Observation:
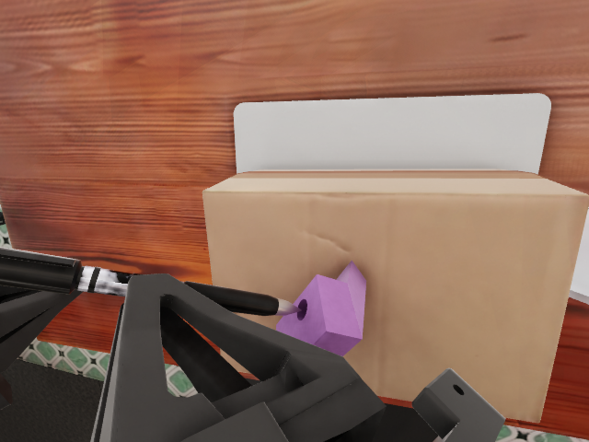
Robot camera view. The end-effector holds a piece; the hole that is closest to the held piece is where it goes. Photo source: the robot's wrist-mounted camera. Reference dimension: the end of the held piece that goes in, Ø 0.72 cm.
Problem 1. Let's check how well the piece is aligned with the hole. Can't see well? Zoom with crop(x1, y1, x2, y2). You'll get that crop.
crop(230, 250, 330, 350)
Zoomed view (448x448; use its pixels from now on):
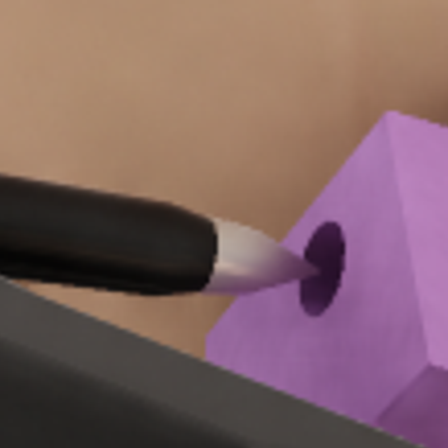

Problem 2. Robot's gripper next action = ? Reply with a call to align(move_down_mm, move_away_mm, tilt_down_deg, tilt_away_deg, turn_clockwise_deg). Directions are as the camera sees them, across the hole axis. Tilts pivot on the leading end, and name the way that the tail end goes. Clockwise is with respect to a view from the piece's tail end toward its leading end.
align(-0.4, 3.8, -4, 4, 0)
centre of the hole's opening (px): [321, 268]
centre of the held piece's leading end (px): [322, 272]
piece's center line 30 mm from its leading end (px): [66, 234]
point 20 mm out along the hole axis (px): [157, 228]
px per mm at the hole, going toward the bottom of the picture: 9.2
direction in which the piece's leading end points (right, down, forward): [0.87, 0.25, 0.44]
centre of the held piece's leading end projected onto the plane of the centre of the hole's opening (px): [335, 275]
